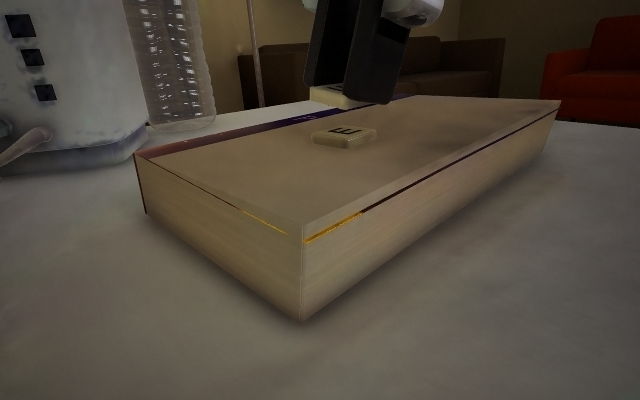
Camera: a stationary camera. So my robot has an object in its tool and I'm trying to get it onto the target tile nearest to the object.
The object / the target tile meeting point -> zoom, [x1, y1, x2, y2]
[270, 60, 380, 170]
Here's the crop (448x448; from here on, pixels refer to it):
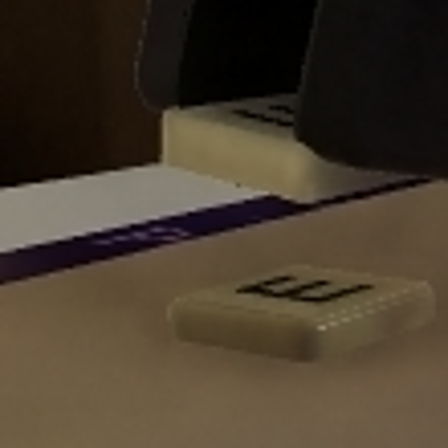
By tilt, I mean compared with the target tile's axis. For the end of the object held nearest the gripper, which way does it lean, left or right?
right
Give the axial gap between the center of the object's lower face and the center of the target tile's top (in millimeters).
11
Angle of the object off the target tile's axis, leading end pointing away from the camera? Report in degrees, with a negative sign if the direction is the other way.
5.7
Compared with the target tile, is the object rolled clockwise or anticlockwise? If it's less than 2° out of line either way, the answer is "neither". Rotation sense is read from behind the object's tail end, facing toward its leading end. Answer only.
neither
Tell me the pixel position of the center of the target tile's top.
[299, 289]
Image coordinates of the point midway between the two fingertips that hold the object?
[304, 140]
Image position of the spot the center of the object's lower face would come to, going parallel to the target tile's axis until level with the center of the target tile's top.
[301, 288]
